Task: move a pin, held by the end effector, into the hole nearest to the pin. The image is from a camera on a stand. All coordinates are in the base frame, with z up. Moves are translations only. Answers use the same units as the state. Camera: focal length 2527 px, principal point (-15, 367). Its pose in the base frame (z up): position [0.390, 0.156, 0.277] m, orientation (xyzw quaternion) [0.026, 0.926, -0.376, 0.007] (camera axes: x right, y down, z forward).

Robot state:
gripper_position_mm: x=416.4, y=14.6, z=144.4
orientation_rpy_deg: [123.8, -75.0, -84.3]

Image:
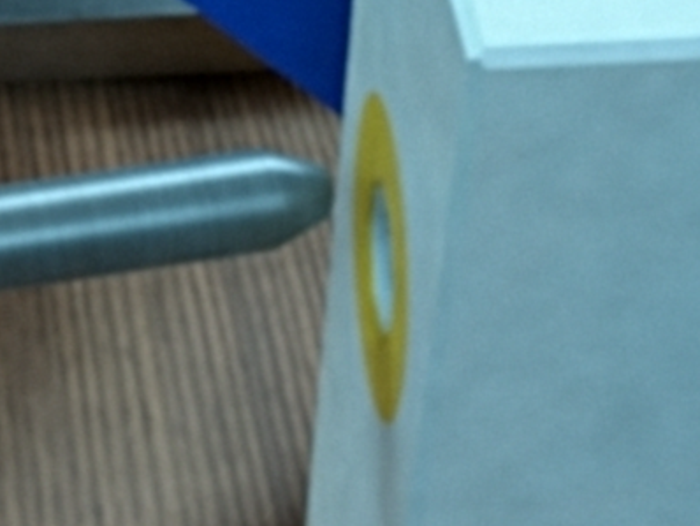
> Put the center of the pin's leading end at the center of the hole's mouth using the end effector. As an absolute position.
x=412.6, y=17.7, z=139.9
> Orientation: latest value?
[123.8, -75.0, -84.3]
